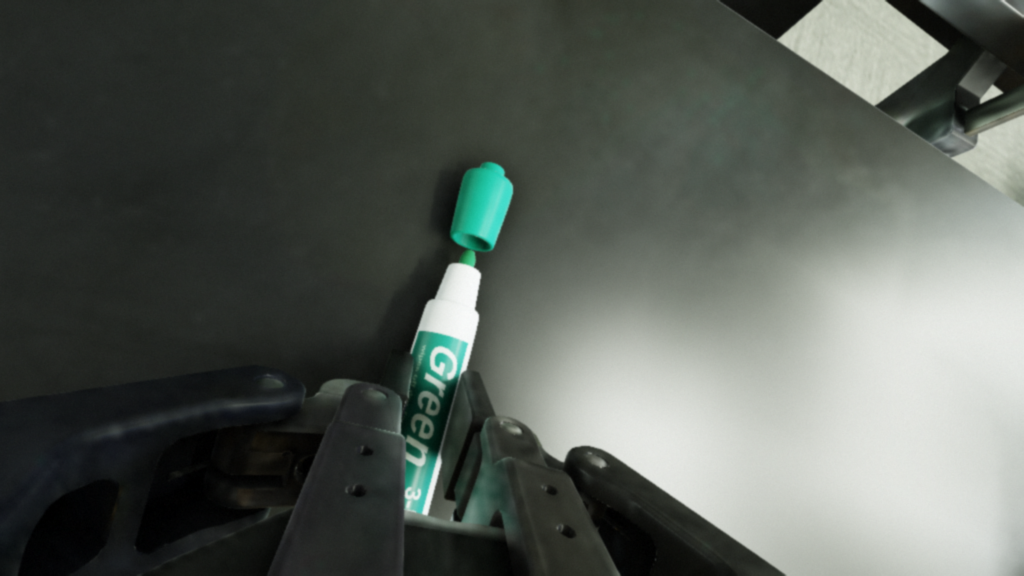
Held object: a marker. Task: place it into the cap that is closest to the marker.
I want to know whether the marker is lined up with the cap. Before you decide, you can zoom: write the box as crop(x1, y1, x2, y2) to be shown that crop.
crop(370, 220, 540, 390)
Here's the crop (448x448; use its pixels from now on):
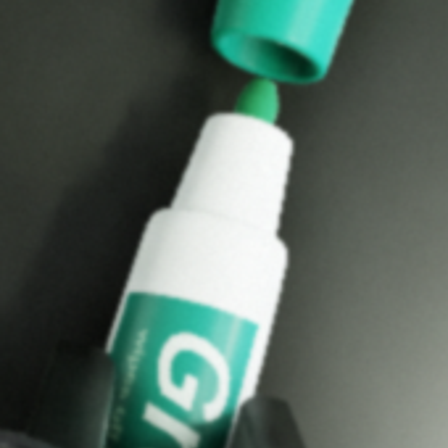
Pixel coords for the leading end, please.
(264, 82)
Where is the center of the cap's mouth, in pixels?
(268, 58)
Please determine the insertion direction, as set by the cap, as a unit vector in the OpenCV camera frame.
[0.25, -0.93, 0.26]
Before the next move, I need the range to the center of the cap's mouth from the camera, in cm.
15.0 cm
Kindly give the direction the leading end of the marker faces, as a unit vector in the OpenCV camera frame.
[0.22, -0.91, 0.34]
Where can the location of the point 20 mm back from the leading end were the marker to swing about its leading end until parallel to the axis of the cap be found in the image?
(219, 229)
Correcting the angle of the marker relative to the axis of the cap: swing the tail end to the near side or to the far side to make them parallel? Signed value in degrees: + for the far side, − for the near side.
+5
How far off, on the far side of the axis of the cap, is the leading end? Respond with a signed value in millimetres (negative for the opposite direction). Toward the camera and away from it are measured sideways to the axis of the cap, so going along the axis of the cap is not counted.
-2.4
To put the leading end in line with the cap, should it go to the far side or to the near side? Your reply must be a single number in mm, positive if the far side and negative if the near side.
+2.4
